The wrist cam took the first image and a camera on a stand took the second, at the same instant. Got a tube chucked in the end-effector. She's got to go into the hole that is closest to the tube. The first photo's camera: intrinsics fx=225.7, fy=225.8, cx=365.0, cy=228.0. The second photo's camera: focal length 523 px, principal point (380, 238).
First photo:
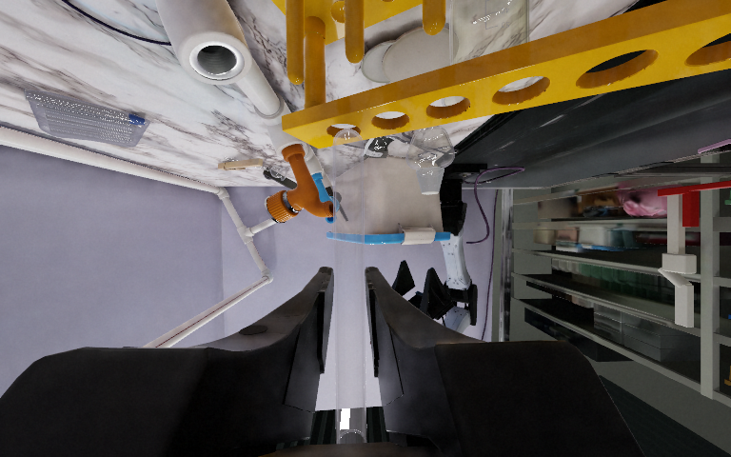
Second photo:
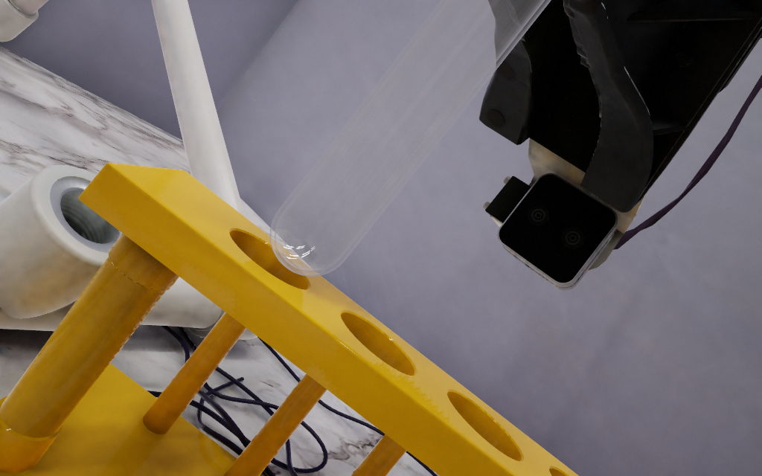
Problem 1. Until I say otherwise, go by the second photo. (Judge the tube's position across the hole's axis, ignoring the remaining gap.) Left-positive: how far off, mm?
-4.1 mm

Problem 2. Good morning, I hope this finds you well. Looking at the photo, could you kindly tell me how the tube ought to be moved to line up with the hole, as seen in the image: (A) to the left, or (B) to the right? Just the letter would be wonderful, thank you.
A

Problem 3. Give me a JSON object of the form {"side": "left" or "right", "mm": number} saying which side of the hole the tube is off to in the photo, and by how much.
{"side": "right", "mm": 4.1}
